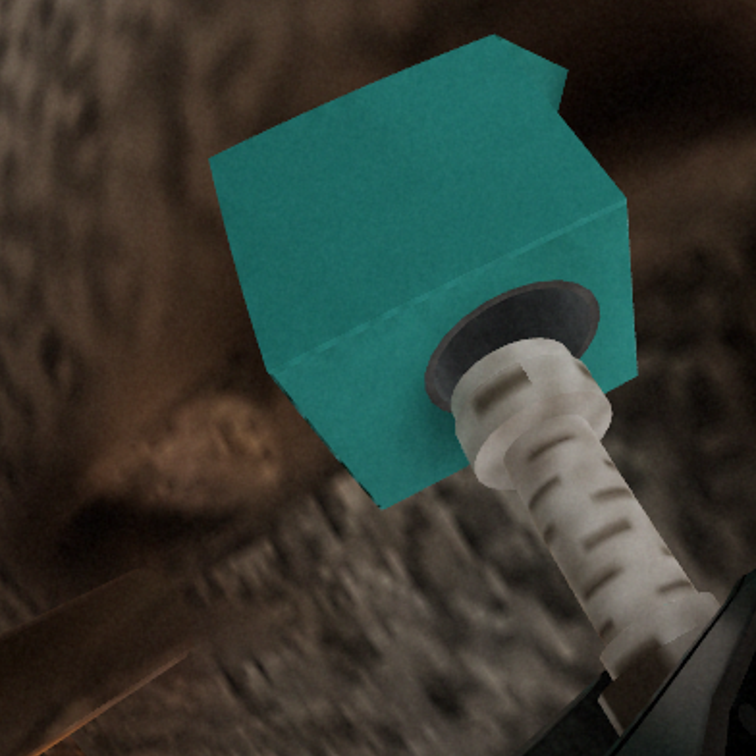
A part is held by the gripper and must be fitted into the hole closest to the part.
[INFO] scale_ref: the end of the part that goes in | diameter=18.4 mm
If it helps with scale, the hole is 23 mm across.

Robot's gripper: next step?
Tilt the part's back end 3° away from the camera, pivoting on its leading end. Shift the part 3 mm right. Then slide it straight in.
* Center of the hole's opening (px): (515, 352)
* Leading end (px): (510, 382)
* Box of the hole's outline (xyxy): [434, 287, 591, 409]
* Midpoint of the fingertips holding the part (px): (712, 663)
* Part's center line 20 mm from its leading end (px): (583, 509)
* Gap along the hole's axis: 4 mm
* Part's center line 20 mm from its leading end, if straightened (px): (588, 510)
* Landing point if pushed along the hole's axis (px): (496, 357)
